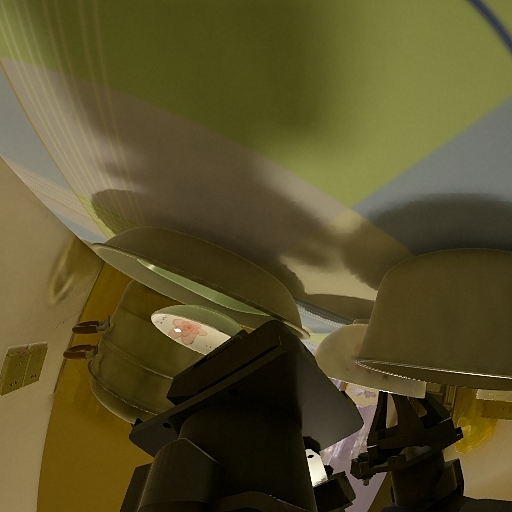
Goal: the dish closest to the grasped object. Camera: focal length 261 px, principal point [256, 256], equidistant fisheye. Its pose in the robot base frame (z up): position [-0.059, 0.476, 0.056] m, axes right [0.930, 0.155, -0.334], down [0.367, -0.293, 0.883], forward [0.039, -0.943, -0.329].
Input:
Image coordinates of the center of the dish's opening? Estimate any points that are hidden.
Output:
[196, 301]

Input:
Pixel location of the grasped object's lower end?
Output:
[212, 319]

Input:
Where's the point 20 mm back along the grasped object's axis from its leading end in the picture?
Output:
[204, 339]

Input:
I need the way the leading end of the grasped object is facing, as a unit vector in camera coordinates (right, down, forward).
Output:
[0.28, -0.77, 0.58]

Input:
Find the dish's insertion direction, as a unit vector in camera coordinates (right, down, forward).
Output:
[0.33, -0.88, 0.33]

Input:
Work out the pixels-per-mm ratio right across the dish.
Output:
1.1

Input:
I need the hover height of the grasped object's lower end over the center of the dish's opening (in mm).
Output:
10.5 mm

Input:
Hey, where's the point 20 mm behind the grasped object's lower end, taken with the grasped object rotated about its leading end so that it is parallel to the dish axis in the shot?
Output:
[204, 340]

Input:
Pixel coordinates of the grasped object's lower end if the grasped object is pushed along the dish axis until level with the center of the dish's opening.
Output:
[216, 309]

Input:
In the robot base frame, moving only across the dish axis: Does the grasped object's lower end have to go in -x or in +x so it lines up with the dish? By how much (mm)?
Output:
-x, 19.4 mm

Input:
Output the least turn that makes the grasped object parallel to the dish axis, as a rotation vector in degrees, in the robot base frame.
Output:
[16, 0, 0]

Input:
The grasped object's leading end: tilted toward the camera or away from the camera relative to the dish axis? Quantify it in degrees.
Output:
away, 16.2 deg

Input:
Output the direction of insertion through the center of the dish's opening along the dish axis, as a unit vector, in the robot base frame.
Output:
[0.00, 0.00, -1.00]

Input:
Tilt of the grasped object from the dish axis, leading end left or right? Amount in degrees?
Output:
right, 1.0 deg

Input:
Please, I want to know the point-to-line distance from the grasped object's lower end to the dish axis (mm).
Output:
19.4 mm
